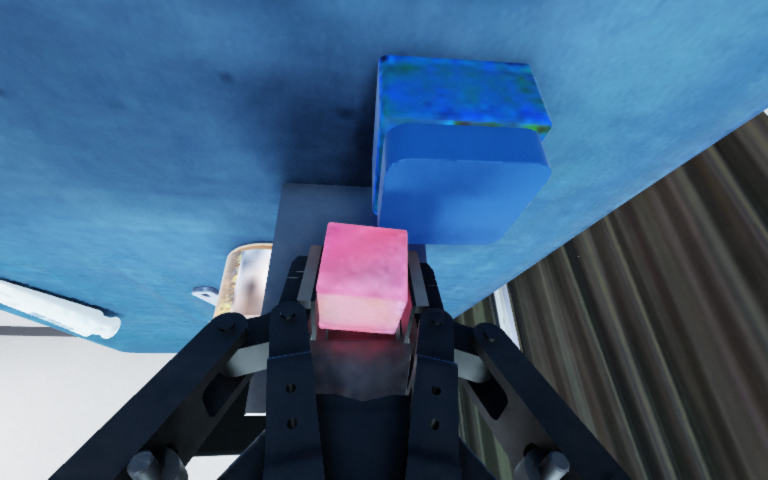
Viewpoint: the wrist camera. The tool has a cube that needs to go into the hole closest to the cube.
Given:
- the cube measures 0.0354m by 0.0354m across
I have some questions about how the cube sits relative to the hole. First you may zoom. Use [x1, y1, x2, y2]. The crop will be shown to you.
[290, 200, 460, 370]
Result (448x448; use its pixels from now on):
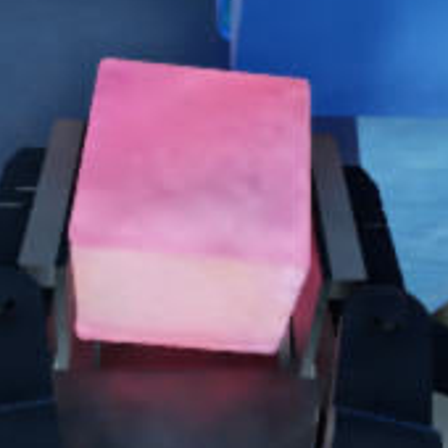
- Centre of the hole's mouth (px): [194, 273]
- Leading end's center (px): [184, 257]
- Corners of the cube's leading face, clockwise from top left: [103, 168], [279, 185], [276, 356], [75, 339]
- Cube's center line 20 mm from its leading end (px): [192, 203]
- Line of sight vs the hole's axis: 17.6 degrees
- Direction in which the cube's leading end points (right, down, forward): [-0.12, 0.59, 0.80]
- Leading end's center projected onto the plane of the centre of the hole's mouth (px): [183, 270]
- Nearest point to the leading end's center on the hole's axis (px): [196, 259]
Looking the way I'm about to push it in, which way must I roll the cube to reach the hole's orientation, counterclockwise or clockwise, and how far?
Counterclockwise, 4.1°.
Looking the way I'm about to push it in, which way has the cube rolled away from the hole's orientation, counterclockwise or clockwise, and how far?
Clockwise, 4.1°.
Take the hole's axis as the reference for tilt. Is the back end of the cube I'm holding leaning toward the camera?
No.
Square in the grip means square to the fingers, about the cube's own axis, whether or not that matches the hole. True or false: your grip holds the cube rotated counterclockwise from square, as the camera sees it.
False
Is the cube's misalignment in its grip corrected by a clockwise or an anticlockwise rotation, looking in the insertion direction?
Anticlockwise
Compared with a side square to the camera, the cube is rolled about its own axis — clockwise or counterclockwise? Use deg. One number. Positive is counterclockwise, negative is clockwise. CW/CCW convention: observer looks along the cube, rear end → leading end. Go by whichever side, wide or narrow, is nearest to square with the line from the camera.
2.2
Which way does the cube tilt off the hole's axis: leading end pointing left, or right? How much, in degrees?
0.6 degrees left
